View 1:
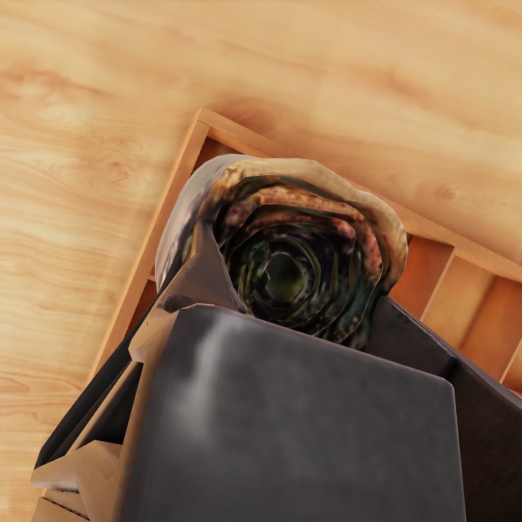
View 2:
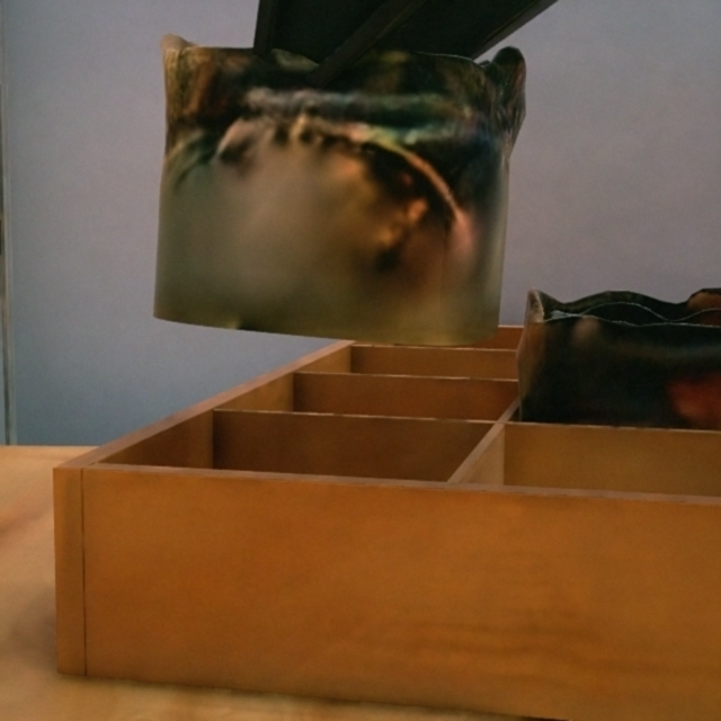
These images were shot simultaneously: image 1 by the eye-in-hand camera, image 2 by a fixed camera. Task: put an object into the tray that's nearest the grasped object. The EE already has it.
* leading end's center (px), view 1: (249, 249)
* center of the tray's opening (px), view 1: (251, 231)
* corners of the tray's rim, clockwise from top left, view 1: (210, 125), (345, 191), (286, 323), (148, 274)
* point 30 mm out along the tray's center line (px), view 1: (265, 241)
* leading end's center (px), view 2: (331, 325)
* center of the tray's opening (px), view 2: (311, 442)
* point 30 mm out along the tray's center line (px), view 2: (312, 322)
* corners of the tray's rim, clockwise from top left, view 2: (92, 465), (211, 409), (496, 422), (444, 485)
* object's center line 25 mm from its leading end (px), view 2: (338, 222)
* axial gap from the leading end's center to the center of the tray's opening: 30.0 mm
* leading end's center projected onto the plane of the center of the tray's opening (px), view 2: (331, 447)
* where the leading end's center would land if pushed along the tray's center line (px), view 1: (236, 238)

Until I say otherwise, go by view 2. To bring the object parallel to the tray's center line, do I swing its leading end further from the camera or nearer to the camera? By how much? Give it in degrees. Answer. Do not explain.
1° further

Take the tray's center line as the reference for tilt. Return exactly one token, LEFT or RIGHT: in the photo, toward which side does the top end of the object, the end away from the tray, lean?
RIGHT

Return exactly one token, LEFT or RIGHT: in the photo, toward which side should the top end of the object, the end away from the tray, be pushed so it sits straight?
LEFT

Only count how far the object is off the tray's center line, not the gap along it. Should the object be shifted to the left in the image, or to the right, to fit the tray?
It should be shifted to the left.

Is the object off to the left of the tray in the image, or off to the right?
It's off to the right.

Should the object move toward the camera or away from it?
away

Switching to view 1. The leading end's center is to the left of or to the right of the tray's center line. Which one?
left

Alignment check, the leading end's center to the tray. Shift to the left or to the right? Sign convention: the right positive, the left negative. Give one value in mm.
7.9
